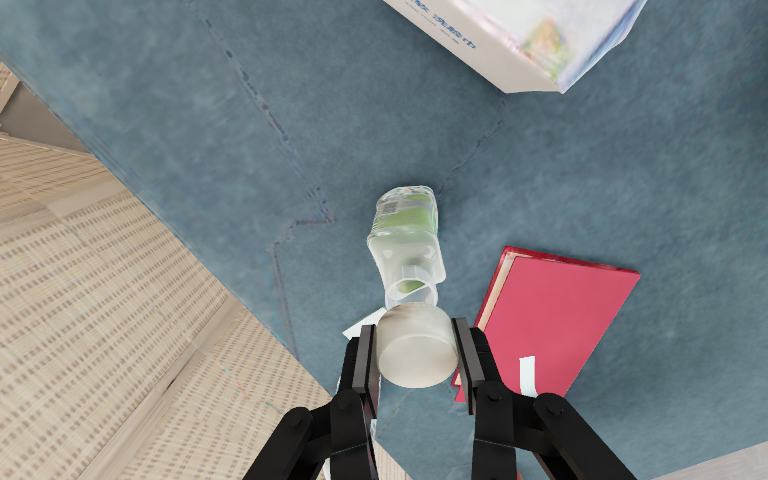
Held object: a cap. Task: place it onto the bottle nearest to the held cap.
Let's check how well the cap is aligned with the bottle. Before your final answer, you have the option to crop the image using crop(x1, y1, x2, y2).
crop(350, 190, 510, 350)
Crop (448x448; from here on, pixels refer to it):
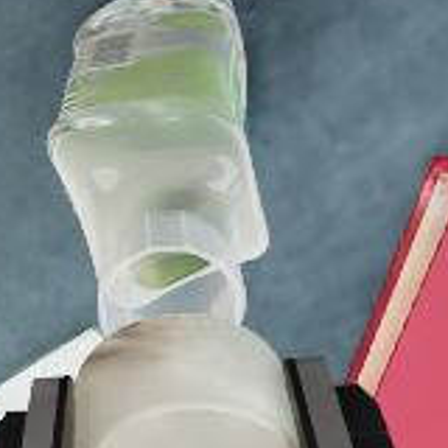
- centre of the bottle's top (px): (170, 307)
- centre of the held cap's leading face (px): (179, 394)
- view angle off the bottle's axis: 34.7°
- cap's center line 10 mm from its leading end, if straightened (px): (183, 432)
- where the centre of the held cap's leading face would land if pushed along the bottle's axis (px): (167, 283)
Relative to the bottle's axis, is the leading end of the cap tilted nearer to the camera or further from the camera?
nearer
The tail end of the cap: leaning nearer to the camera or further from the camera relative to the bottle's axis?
further
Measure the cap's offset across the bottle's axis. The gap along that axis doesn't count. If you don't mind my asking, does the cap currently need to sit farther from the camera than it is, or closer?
farther
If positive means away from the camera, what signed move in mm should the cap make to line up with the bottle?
+6.5 mm
